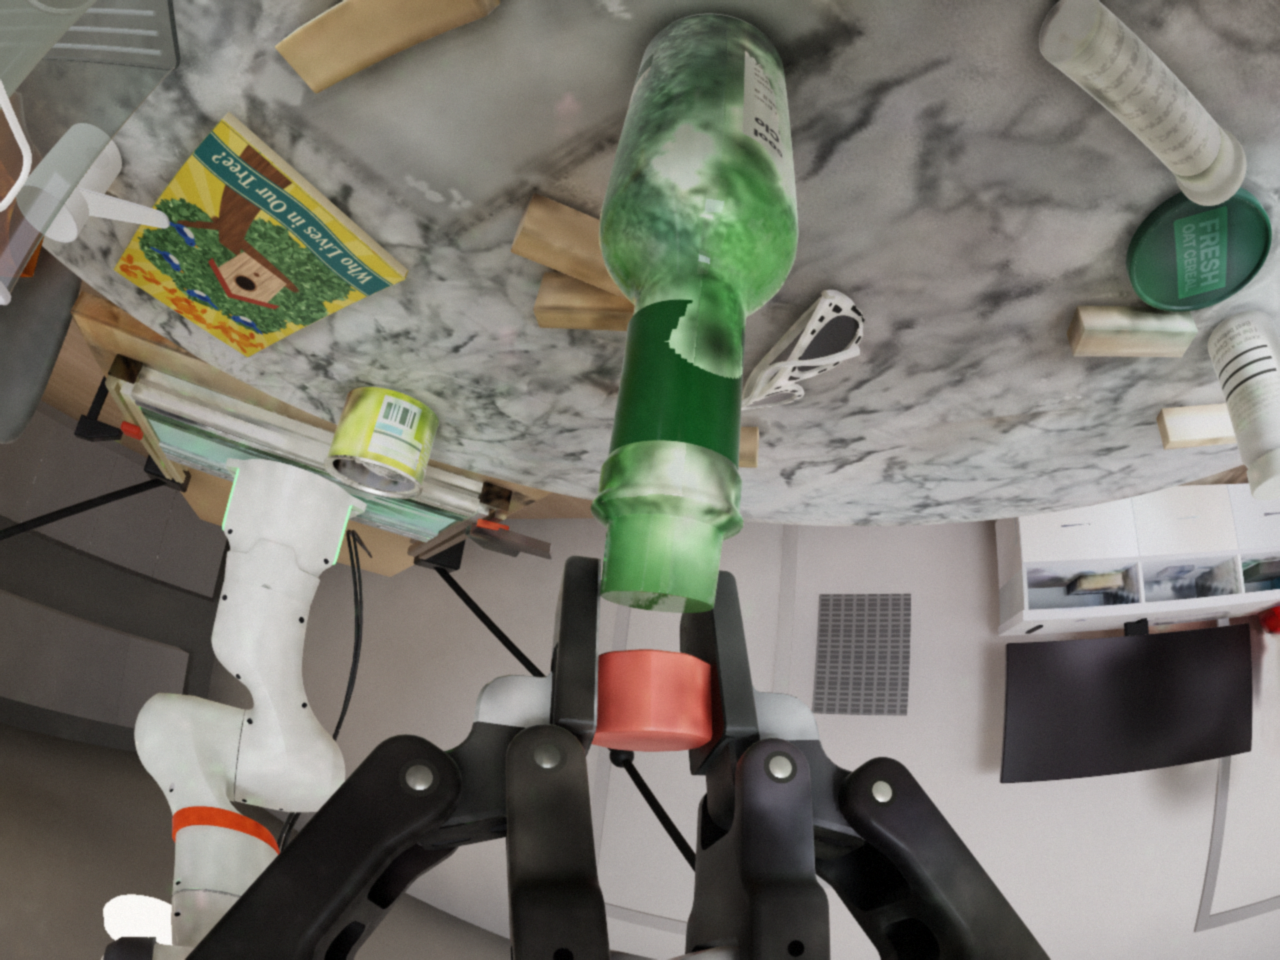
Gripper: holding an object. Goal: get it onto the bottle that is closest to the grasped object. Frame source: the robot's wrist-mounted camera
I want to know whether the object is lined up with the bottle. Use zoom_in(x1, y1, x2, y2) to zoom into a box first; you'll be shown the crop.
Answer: zoom_in(560, 550, 800, 790)
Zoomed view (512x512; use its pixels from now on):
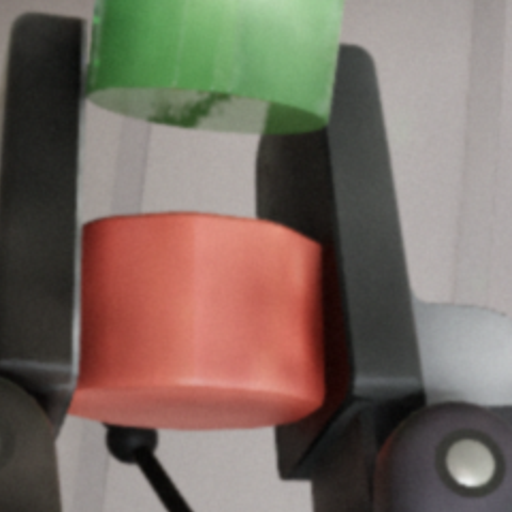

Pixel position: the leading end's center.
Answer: (187, 252)

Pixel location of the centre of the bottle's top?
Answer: (206, 113)

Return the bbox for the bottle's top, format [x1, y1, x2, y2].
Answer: [84, 87, 328, 135]

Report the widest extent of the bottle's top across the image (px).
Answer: 245

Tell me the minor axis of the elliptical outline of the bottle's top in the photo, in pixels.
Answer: 40

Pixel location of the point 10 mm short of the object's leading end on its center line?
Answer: (184, 361)

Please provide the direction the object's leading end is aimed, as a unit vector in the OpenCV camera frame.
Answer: [0.03, -0.82, 0.58]

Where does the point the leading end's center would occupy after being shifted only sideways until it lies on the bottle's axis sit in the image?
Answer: (190, 247)

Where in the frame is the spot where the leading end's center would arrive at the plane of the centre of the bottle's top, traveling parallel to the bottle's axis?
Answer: (202, 128)

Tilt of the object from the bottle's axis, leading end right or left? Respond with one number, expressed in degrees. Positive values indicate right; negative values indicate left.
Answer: -5

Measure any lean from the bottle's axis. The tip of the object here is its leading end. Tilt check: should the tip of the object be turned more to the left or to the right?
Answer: right

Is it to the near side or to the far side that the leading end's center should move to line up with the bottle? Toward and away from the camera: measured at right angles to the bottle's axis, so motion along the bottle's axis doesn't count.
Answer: near side

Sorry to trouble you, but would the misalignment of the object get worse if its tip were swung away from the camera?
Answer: Yes

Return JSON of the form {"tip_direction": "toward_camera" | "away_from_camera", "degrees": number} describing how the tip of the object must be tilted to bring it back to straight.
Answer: {"tip_direction": "toward_camera", "degrees": 14}

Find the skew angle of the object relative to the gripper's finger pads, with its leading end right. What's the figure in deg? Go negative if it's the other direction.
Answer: 0
